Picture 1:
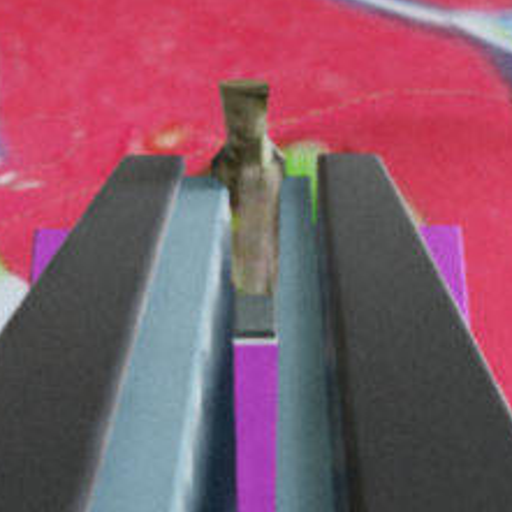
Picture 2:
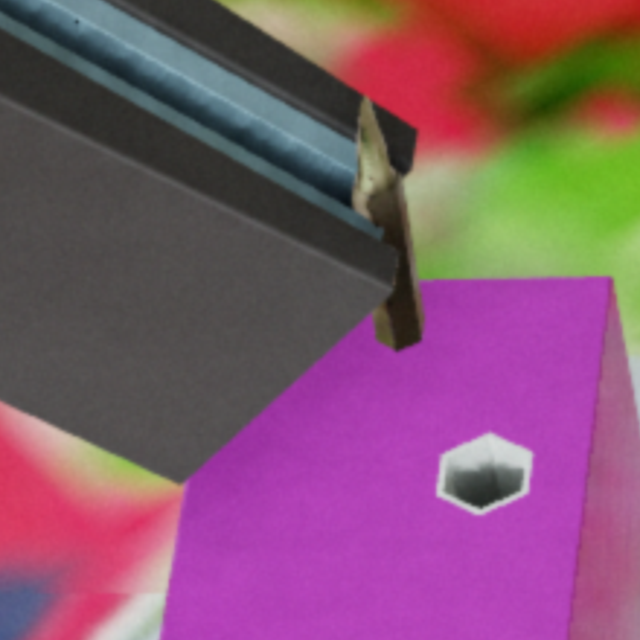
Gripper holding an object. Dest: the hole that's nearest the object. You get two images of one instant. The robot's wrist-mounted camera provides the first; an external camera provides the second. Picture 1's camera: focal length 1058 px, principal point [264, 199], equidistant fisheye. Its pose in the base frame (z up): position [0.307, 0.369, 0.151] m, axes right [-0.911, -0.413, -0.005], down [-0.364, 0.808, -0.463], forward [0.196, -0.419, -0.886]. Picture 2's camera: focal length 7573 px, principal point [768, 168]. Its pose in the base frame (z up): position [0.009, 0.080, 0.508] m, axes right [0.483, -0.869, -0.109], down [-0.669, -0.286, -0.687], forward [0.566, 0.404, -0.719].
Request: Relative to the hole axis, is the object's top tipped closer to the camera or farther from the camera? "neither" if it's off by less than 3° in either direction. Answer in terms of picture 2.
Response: neither
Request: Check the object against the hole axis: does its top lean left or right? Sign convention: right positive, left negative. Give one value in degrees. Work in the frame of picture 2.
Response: +1.9
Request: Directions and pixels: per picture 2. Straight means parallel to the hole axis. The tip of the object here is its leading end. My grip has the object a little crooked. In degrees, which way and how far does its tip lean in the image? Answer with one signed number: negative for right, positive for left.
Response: 1.9°
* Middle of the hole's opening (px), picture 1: [253, 306]
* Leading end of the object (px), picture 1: [255, 274]
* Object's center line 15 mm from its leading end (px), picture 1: [249, 174]
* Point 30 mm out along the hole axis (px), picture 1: [247, 141]
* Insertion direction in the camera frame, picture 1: [0.01, 0.46, 0.89]
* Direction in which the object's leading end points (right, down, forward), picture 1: [0.02, 0.49, 0.87]
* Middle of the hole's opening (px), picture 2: [484, 473]
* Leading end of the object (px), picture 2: [401, 332]
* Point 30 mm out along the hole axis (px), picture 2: [431, 217]
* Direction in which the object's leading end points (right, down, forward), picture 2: [0.08, 0.70, 0.71]
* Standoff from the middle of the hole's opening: 17.3 mm
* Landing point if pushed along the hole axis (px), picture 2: [432, 478]
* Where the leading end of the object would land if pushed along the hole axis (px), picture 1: [257, 349]
